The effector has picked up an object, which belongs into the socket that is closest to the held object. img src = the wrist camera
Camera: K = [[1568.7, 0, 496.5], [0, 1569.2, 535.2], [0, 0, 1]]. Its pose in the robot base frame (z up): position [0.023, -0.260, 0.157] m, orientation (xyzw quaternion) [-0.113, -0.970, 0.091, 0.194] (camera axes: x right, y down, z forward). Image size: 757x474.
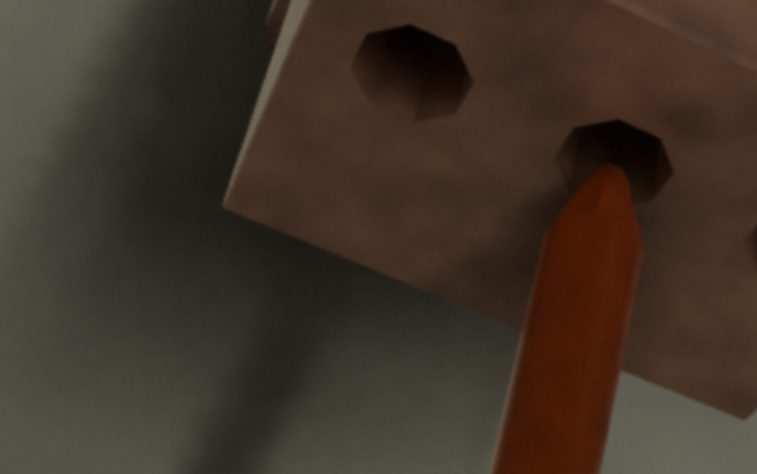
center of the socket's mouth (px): [613, 165]
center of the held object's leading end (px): [608, 175]
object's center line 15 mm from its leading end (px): [571, 349]
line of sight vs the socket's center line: 44.4 degrees
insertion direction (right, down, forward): [0.15, -0.84, 0.53]
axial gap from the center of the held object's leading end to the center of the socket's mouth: 0.0004 m
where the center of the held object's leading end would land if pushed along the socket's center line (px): [609, 171]
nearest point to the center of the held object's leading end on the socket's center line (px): [612, 169]
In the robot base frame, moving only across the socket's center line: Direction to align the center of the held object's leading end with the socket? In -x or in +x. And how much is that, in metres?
0.0001 m -x
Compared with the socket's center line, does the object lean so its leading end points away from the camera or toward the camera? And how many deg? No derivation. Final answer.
5.7 degrees toward
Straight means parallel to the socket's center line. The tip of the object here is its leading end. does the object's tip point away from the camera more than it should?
no
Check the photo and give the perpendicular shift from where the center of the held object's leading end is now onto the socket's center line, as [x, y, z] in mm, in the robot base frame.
[-0.1, -0.2, 0.7]
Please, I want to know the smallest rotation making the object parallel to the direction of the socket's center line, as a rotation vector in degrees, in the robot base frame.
[5, -3, 0]
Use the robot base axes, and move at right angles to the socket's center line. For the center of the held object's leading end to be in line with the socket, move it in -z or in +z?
+z
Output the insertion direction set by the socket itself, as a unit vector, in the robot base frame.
[-0.50, -0.83, -0.24]
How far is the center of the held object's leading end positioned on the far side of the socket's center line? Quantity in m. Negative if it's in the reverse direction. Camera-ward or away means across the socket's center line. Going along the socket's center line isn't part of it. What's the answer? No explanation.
0.0007
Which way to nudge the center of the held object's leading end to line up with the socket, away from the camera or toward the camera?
toward
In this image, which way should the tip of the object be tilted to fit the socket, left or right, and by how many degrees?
Left, 2.5 degrees
